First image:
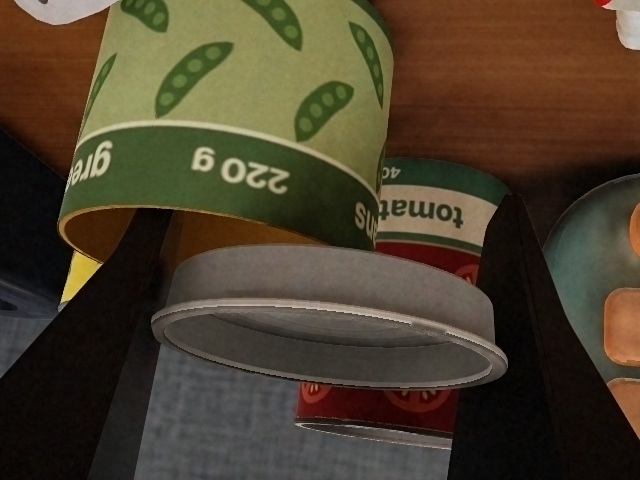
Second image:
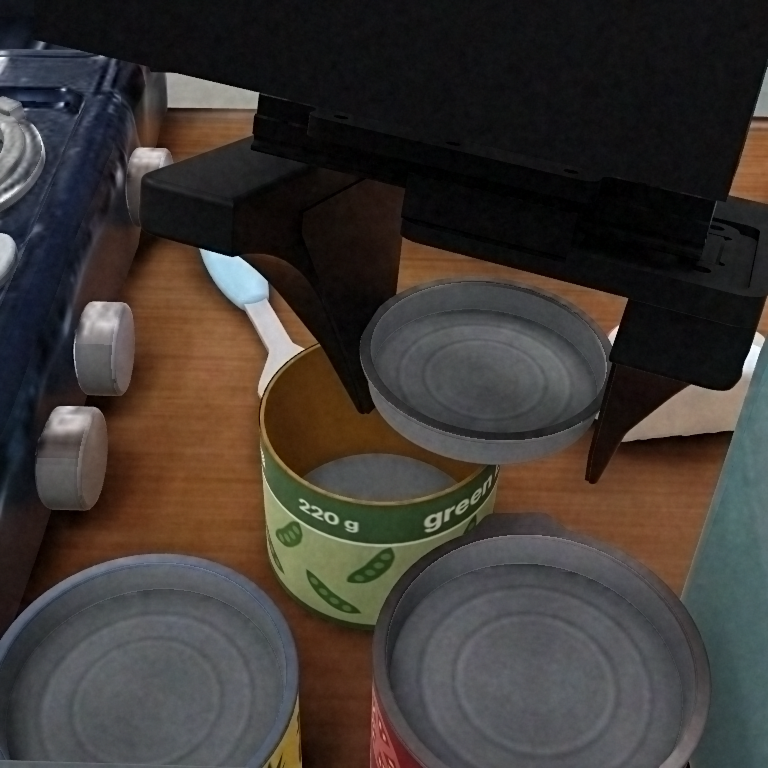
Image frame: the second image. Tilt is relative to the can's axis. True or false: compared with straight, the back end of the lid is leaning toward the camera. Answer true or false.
false
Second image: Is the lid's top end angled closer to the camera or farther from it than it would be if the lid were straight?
It's angled farther from the camera.
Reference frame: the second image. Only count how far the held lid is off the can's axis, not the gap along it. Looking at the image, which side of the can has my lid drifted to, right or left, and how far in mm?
Right, 25 mm
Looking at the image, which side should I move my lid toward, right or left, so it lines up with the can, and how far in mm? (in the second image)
Left, 25 mm
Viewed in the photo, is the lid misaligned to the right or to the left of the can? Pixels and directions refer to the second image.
Right
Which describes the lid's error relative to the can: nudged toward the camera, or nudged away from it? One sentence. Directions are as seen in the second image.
It's nudged away from the camera.
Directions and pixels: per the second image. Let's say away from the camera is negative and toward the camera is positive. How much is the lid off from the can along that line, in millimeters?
-6 mm
